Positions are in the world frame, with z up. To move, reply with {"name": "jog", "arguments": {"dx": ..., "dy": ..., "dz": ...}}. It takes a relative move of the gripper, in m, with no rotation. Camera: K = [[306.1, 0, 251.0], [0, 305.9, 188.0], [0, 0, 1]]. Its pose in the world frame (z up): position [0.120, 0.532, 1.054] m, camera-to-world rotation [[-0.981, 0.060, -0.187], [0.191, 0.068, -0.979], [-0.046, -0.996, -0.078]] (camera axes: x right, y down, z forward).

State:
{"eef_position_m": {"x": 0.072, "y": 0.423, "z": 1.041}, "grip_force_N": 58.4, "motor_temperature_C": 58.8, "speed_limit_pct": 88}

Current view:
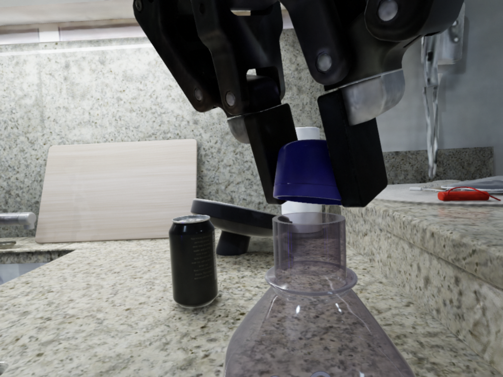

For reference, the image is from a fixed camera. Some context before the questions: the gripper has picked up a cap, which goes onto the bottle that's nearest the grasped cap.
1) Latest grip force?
58.4 N
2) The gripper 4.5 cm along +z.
{"name": "jog", "arguments": {"dx": 0.000, "dy": 0.000, "dz": 0.045}}
